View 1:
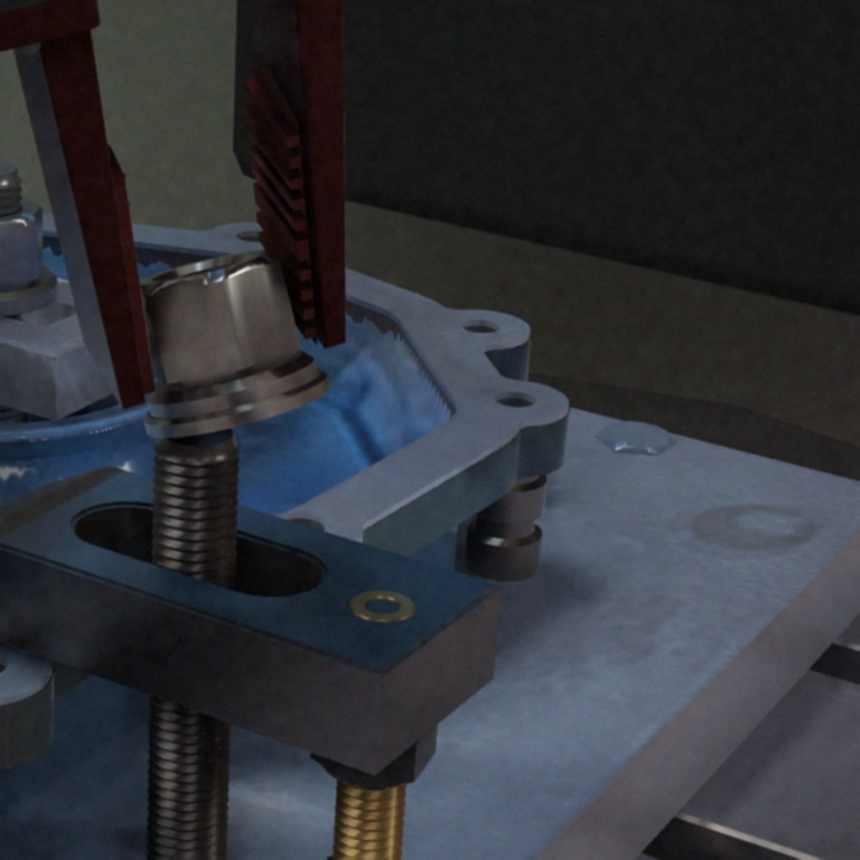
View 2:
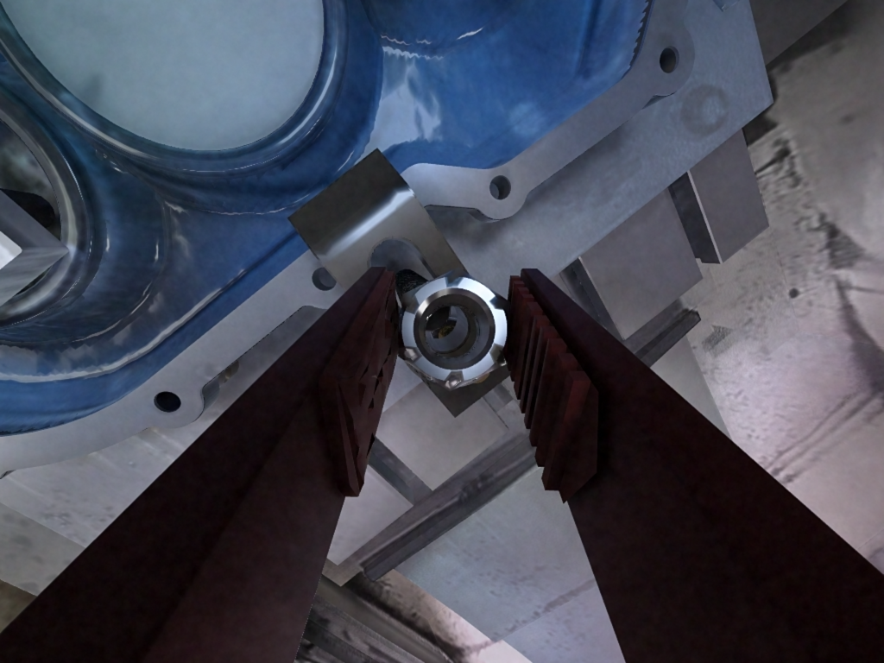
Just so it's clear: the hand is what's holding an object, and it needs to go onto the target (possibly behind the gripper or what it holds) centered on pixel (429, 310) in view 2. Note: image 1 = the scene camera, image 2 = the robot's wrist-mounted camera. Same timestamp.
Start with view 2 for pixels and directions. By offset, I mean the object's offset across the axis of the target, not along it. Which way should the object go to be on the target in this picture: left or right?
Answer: left

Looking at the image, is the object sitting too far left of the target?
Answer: No

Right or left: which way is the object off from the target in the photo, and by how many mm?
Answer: Right, 5.6 mm

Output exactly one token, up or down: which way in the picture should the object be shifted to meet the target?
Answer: up

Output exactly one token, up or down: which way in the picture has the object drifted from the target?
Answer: down

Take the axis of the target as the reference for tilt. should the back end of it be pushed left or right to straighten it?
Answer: right

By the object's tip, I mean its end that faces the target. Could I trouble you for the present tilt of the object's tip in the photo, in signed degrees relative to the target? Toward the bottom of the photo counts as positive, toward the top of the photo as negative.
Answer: +17°
